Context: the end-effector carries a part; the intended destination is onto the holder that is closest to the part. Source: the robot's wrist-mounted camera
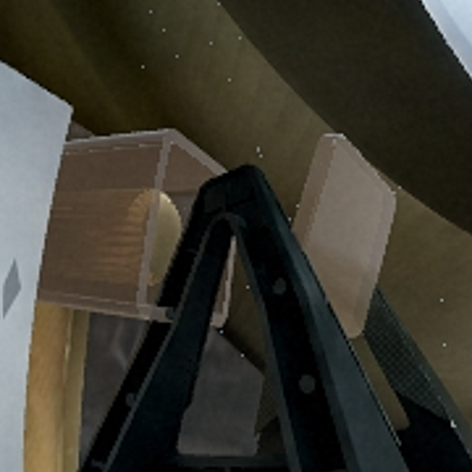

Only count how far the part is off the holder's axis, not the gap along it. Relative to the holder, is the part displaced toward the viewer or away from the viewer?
Away from the viewer
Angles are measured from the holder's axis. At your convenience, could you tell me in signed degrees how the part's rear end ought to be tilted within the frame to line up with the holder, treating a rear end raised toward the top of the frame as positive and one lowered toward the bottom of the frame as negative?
+8°
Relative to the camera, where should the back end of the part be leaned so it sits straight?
Away from the camera
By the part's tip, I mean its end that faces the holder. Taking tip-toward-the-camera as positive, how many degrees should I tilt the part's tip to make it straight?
15 degrees
